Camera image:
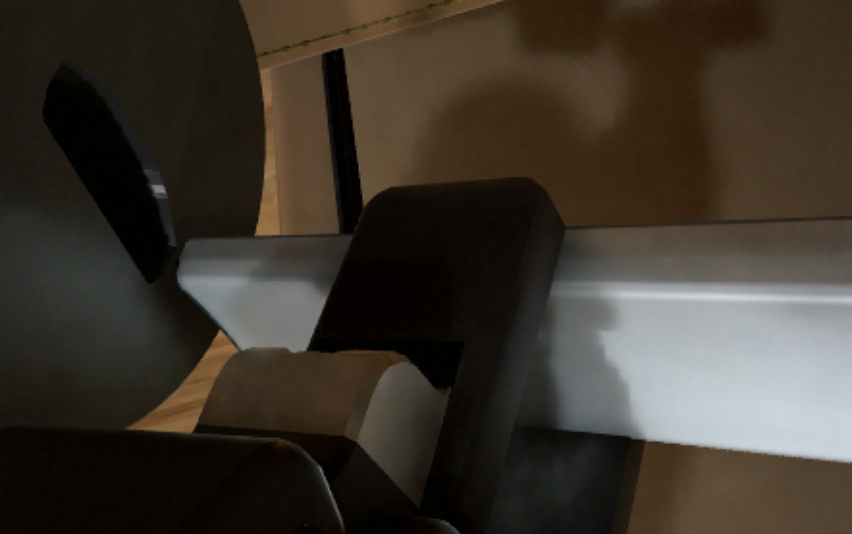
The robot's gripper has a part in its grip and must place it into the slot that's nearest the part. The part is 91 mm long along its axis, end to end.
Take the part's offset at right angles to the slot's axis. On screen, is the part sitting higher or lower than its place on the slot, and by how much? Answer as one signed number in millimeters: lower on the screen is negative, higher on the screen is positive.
-16.9 mm

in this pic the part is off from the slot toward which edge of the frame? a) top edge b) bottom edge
b

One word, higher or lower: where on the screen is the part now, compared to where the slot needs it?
lower

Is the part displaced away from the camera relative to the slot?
Yes

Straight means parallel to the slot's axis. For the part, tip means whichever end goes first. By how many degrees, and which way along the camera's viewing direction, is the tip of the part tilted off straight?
11.0° away from the camera

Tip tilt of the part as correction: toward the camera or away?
As correction, the tip should be tilted 11.0° toward the camera.

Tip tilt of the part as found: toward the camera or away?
As found, the tip is tilted 11.0° away from the camera.

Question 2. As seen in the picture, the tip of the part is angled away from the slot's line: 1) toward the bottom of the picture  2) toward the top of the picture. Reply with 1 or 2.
1

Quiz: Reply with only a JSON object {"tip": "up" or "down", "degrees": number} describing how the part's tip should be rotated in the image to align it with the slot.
{"tip": "up", "degrees": 7.3}
